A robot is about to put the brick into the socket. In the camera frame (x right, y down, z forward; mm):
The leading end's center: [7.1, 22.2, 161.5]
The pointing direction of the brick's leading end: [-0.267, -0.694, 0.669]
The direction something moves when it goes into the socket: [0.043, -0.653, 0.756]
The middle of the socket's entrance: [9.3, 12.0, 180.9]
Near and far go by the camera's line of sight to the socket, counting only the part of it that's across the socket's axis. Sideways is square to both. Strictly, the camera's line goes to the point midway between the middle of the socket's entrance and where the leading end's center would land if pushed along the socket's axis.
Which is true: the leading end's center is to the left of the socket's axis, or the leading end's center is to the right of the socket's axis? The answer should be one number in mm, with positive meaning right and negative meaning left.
-1
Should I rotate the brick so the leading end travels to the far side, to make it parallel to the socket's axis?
Yes
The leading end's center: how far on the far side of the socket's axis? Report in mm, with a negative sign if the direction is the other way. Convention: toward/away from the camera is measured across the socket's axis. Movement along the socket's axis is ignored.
-5
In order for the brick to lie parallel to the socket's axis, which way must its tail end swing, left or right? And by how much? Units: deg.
18° left
